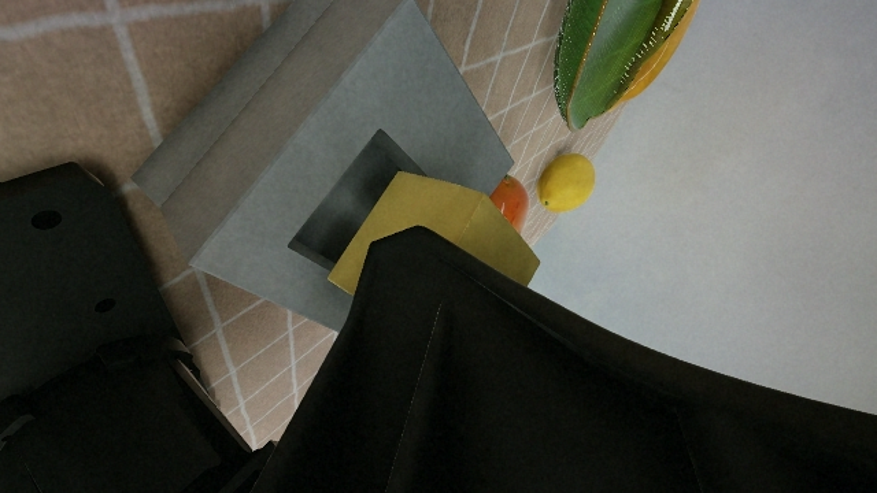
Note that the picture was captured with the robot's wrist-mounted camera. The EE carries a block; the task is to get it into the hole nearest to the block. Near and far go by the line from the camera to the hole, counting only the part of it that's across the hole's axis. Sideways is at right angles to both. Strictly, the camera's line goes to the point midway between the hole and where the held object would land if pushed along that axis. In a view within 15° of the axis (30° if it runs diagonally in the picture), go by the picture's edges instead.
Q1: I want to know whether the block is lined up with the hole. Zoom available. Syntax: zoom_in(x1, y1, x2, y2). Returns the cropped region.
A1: zoom_in(140, 60, 490, 410)
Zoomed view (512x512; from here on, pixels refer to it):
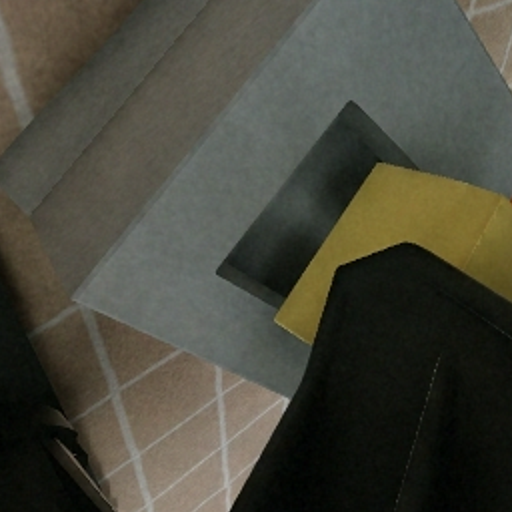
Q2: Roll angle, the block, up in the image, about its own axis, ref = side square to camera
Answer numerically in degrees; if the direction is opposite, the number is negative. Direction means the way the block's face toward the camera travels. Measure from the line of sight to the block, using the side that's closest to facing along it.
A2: 11
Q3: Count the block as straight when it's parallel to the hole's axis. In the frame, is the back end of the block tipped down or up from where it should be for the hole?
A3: up
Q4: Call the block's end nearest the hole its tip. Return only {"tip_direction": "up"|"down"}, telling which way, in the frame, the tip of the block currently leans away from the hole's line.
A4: {"tip_direction": "down"}
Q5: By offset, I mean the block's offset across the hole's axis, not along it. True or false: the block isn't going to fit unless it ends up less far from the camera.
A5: True
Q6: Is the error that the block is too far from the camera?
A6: Yes
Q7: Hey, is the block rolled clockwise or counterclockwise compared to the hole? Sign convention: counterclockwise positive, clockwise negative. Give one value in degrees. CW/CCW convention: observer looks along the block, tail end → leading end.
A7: 0
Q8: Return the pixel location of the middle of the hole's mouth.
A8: (352, 238)
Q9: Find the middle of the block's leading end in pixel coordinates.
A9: (380, 280)
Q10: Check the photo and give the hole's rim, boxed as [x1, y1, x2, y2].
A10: [213, 94, 458, 354]
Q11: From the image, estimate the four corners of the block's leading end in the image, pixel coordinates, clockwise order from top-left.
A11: (377, 156), (465, 249), (384, 385), (270, 318)
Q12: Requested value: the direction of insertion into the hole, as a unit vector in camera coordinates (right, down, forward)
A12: [-0.62, -0.39, 0.68]
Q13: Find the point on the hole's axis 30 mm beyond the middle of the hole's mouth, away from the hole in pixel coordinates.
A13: (447, 302)
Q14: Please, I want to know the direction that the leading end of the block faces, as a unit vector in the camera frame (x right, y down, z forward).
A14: [-0.69, -0.27, 0.67]
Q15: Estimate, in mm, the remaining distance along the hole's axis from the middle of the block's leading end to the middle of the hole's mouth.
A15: 5 mm
